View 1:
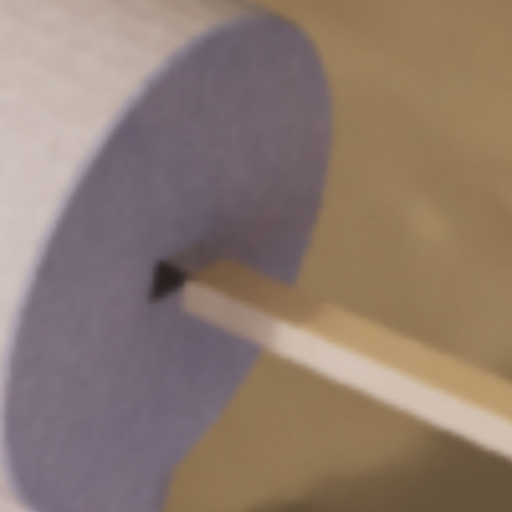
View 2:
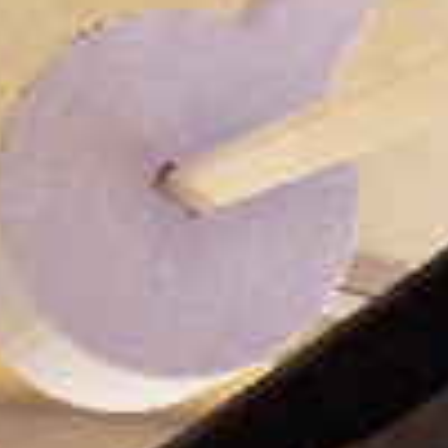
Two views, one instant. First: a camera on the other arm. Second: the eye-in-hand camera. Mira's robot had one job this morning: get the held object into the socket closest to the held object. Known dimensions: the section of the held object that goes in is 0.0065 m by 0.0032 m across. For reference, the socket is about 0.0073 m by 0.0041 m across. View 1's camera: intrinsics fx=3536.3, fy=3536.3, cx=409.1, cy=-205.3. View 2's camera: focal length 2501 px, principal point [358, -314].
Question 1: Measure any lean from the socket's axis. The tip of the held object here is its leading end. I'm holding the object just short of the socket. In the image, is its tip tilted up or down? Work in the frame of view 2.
Up

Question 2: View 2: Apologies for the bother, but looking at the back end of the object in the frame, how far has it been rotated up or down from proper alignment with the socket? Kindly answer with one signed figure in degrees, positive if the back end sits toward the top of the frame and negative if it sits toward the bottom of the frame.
-5°
